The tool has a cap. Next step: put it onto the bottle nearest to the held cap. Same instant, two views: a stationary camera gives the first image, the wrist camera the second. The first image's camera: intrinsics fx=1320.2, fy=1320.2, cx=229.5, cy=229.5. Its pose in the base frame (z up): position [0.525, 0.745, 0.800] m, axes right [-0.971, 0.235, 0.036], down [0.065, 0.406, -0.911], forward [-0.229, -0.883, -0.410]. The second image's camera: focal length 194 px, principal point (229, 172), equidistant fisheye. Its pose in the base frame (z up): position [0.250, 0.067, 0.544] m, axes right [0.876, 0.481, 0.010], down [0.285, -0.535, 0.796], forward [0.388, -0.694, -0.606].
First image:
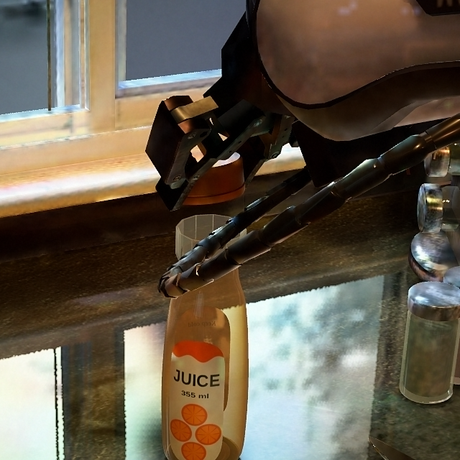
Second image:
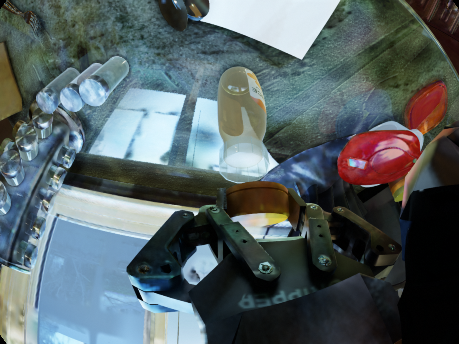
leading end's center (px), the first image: (205, 194)
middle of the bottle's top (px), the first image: (211, 228)
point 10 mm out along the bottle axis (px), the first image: (211, 214)
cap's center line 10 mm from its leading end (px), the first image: (204, 179)
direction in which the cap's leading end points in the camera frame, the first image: [0.07, 0.96, 0.29]
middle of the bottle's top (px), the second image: (244, 169)
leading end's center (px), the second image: (255, 193)
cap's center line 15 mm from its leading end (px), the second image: (256, 210)
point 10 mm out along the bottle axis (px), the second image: (244, 177)
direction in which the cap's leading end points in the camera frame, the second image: [0.00, -0.89, 0.46]
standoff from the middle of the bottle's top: 27.9 mm
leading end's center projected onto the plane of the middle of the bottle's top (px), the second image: (253, 167)
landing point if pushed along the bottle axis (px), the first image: (204, 232)
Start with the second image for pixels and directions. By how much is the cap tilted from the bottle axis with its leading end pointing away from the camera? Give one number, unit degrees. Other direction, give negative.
-9.6
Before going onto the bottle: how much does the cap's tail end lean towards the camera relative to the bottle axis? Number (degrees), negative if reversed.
-9.6
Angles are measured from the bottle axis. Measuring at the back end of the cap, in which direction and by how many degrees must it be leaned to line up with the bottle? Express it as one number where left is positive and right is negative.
-1.8°
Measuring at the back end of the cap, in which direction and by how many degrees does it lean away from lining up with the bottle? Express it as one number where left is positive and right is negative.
+1.8°
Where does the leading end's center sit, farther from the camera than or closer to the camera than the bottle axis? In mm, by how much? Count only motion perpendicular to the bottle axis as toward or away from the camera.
0.9 mm closer
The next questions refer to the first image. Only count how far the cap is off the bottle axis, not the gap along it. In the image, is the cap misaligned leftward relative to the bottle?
Yes
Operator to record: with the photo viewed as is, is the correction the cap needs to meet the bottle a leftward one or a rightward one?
Rightward
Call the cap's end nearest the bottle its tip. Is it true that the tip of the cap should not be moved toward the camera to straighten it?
Yes
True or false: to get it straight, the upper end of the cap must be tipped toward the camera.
True
